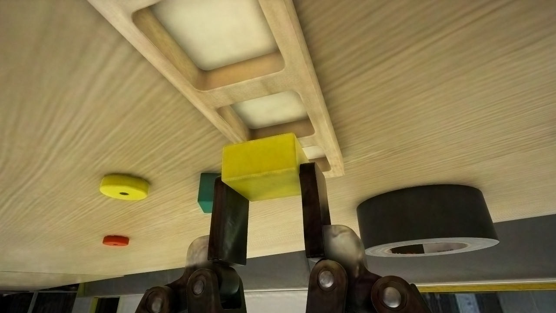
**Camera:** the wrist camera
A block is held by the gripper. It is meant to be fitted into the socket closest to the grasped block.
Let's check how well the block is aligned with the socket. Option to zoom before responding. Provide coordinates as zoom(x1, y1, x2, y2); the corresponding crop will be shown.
zoom(200, 60, 360, 220)
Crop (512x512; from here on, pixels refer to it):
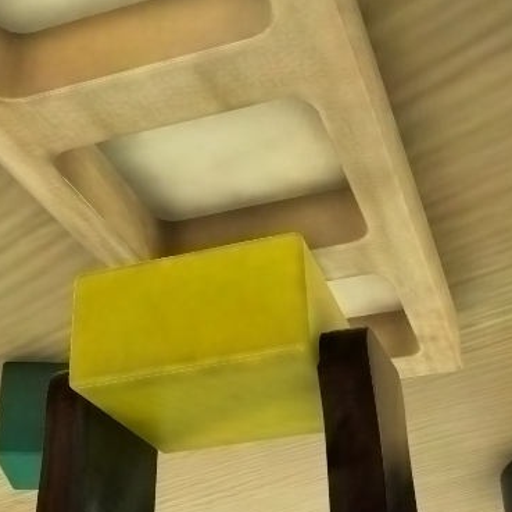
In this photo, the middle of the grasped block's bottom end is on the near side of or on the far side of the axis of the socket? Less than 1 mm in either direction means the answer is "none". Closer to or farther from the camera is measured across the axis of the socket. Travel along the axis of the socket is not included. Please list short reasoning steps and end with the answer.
Leading end at (222, 301), socket at (221, 201)
Gap along the axis ≈ 18.3 mm
Pushed straight in, it lands at (222, 195)
Its miss has a component of 5.9 px to the near side
Scale that way ≈ 3.64 px/mm
Offset = 5.9 / 3.64 = 1.6 mm
So: near side
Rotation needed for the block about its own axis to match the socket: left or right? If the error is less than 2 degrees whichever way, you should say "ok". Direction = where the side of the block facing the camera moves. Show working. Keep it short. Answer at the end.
Across its leading end, its midline runs from (121, 319) to (329, 282)
Matched to the socket, that would run from (122, 320) to (328, 281)
So it's rolled about 1° right
So: ok
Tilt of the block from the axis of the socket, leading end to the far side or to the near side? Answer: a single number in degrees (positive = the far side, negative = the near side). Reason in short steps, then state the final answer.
Leading end at (222, 301)
10 mm back along its center line: (223, 365)
If it were straight, that would be at (222, 365)
The difference has a component of 0.1 px to the far side
At about 2.84 px/mm, that's 0.1 / 2.84 = 0.0 mm
Its back end leans asin(0.0 / 10) = 0° that way
So: 0
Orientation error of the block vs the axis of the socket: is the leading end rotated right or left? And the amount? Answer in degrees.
1 degree left
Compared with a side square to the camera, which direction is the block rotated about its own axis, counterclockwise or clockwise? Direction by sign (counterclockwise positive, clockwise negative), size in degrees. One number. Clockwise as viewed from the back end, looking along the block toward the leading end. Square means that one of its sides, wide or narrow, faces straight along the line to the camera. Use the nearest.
19
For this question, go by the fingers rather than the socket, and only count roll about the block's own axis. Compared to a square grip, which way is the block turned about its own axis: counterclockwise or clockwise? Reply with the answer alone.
clockwise
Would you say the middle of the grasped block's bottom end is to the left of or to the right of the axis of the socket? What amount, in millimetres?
0.1 mm right
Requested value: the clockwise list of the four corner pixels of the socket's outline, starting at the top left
(43, 156), (310, 93), (373, 239), (157, 279)
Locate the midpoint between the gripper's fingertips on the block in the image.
(228, 367)
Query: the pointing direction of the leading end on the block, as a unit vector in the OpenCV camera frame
[-0.03, -0.89, 0.45]
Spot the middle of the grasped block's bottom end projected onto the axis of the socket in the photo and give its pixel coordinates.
(221, 306)
